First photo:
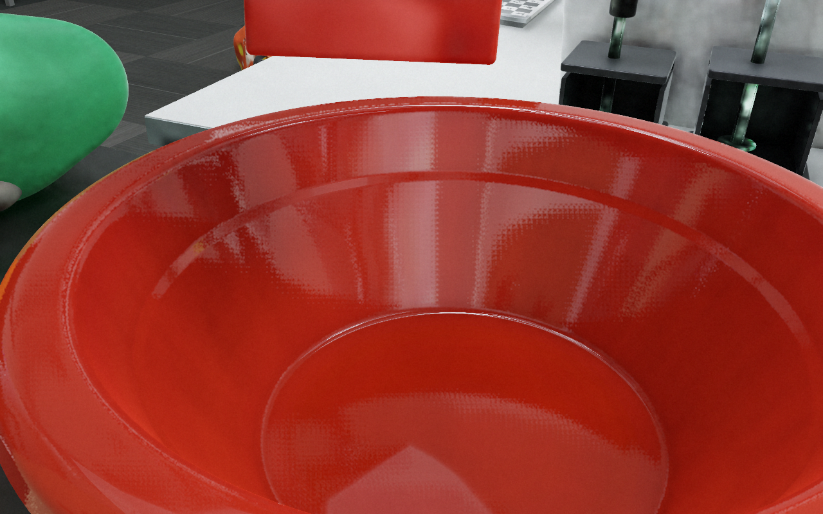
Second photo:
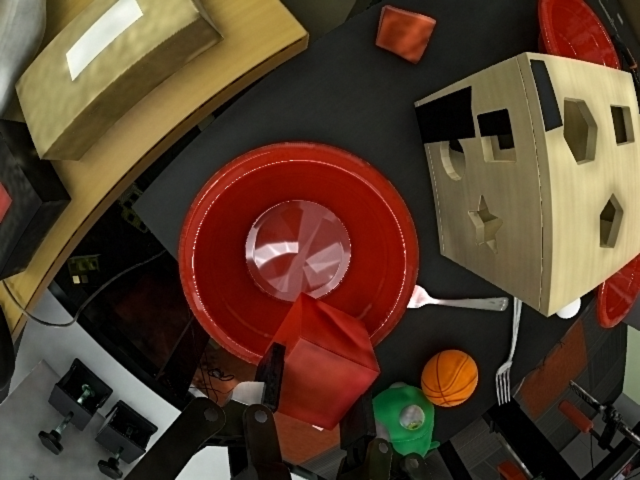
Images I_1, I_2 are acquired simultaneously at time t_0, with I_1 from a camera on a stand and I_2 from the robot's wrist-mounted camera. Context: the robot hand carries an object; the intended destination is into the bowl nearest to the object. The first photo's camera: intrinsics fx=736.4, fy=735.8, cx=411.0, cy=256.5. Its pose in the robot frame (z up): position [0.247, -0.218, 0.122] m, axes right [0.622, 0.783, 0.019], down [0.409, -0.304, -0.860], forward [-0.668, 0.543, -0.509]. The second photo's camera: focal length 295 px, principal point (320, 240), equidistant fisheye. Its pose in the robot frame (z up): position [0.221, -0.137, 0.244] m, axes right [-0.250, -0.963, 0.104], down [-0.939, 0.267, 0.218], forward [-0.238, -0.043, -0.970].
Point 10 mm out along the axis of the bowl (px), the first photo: (478, 184)
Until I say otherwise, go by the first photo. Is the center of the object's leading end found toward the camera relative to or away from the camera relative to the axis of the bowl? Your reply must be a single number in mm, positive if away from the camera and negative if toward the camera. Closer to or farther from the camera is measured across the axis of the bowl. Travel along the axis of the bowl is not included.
25.5
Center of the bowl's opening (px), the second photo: (301, 273)
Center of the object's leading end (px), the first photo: (386, 29)
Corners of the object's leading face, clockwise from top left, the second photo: (300, 290), (364, 321), (325, 375), (264, 350)
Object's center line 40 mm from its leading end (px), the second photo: (322, 377)
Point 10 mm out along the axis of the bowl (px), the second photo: (301, 278)
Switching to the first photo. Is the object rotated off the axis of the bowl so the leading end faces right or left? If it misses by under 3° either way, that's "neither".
neither
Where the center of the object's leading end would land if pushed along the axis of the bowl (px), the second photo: (310, 313)
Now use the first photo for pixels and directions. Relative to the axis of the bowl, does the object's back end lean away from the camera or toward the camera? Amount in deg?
Toward, 0.3°
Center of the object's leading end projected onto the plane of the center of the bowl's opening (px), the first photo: (386, 174)
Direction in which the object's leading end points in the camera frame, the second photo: [-0.12, -0.22, 0.97]
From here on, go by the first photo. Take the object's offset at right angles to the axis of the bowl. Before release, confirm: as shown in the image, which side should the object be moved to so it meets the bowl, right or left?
Right
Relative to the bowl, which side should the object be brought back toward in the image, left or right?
Right
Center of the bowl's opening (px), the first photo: (475, 230)
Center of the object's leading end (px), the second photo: (314, 337)
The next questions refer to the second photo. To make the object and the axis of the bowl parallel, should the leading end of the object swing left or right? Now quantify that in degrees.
Right, 0.8°
